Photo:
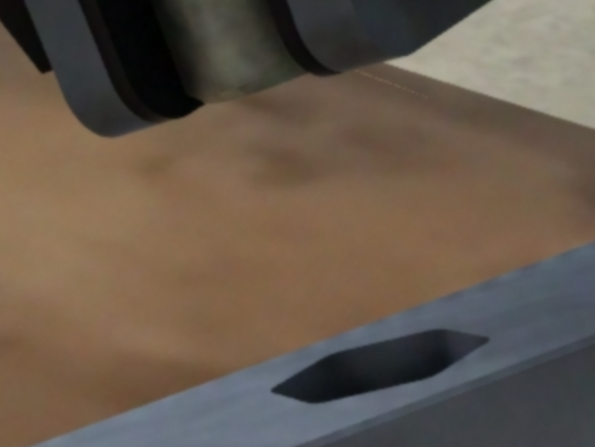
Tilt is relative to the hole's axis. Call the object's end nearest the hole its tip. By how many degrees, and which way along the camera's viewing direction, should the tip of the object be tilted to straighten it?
2° toward the camera

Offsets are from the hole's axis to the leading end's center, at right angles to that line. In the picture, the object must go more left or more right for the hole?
More right

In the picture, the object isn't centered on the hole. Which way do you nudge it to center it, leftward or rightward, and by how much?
Rightward, 0.9 mm

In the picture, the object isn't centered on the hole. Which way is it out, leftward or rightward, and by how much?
Leftward, 0.9 mm

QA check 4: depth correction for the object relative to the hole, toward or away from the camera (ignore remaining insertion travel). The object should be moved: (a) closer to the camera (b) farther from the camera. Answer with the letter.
b

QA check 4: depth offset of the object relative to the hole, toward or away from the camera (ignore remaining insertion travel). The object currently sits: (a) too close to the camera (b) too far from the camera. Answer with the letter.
a

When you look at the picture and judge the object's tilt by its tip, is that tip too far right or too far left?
The tip is too far right.

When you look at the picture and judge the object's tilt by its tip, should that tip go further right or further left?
The tip should go further left.
